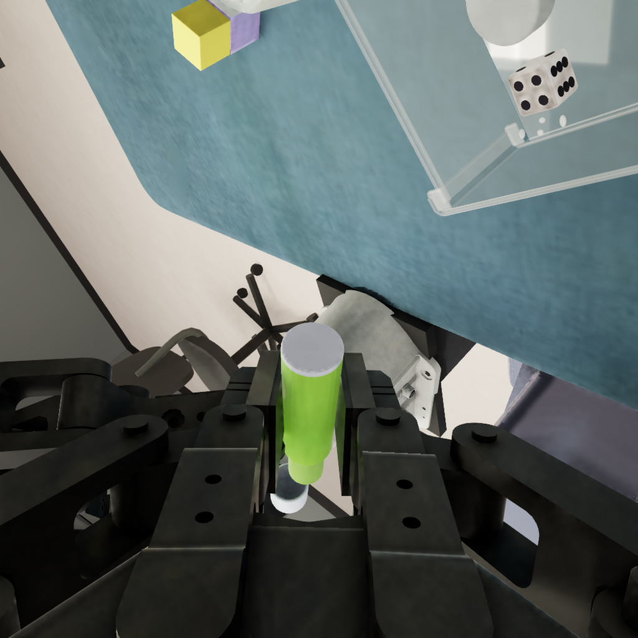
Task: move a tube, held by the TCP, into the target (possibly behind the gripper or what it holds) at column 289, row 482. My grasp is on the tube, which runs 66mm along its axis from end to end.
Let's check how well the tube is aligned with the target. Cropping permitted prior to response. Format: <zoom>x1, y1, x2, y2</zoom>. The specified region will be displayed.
<zoom>190, 400, 360, 570</zoom>
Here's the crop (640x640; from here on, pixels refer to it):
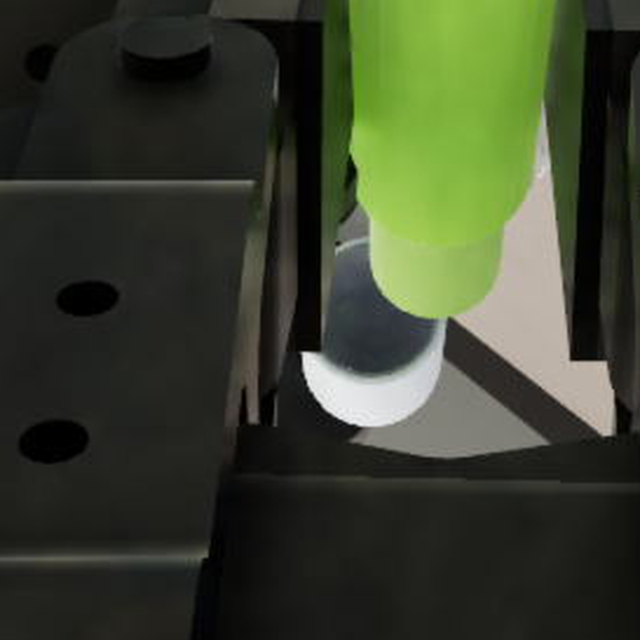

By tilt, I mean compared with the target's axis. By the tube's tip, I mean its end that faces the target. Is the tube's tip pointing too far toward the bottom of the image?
Yes

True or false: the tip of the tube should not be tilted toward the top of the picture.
False

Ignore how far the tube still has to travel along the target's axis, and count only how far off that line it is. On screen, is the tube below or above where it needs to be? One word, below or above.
below

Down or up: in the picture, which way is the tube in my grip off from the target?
down

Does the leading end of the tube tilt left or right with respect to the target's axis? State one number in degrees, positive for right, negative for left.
0.2

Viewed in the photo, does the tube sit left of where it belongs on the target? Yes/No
No

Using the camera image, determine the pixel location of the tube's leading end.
[435, 256]

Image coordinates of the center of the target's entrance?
[372, 308]

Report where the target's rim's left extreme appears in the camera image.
[308, 308]

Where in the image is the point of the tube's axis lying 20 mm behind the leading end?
[441, 146]

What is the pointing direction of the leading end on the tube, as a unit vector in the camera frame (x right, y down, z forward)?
[-0.04, 0.63, 0.78]

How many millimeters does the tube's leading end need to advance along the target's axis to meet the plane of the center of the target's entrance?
Hard to tell from nearly end-on: roughly 22 to 45 mm. A side view would help.

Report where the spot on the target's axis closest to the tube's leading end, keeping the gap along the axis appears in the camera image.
[373, 211]

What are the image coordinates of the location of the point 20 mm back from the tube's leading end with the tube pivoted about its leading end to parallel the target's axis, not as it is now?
[442, 181]

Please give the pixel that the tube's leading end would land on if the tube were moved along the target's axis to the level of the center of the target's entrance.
[426, 348]
